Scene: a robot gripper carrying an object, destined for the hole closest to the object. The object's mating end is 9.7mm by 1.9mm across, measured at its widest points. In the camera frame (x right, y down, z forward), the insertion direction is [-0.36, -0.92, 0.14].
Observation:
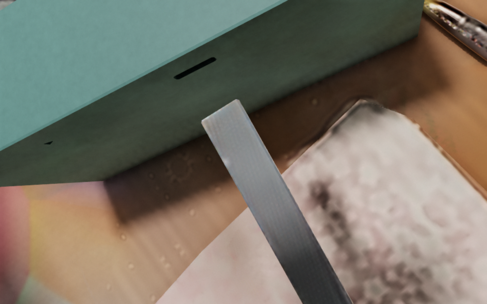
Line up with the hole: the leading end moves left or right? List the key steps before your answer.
Leading end at [218, 109], hole at [194, 68]
Gap along the axis ≈ 11.7 mm
Pushed straight in, it lands at [200, 60]
Its miss has a component of 7.7 px right
Scale that way ≈ 4.53 px/mm
Offset = 7.7 / 4.53 = 1.7 mm
Answer: Left
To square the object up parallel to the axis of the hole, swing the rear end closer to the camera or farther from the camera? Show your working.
If it were straight, the object would be seen about 76° from end-on
It's seen about 84° from end-on
Its rear end leans 84 - 76 = 8° farther from the camera, so its leading end points closer to the camera
Answer: Closer
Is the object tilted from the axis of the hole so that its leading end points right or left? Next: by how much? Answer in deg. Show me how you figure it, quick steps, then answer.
Leading end at [218, 109]
30 mm back along its center line: [287, 231]
If it were straight, that would be at [270, 243]
The difference has a component of 21.1 px right
At about 4.78 px/mm, that's 21.1 / 4.78 = 4.4 mm
Its rear end leans asin(4.4 / 30) = 8° that way, so its leading end points left
Answer: 8° left
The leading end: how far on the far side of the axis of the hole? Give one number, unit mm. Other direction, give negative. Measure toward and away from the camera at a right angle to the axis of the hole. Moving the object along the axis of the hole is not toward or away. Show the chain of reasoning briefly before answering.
Leading end at [218, 109], hole at [194, 68]
Gap along the axis ≈ 11.7 mm
Pushed straight in, it lands at [200, 60]
Its miss has a component of 5.5 px closer to the camera
Scale that way ≈ 1.6 px/mm
Offset = 5.5 / 1.6 = 3.4 mm
Answer: -3.4
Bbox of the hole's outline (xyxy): [173, 57, 216, 79]
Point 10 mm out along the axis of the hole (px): [210, 109]
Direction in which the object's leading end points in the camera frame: [-0.49, -0.87, 0.00]
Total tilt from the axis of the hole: 11°
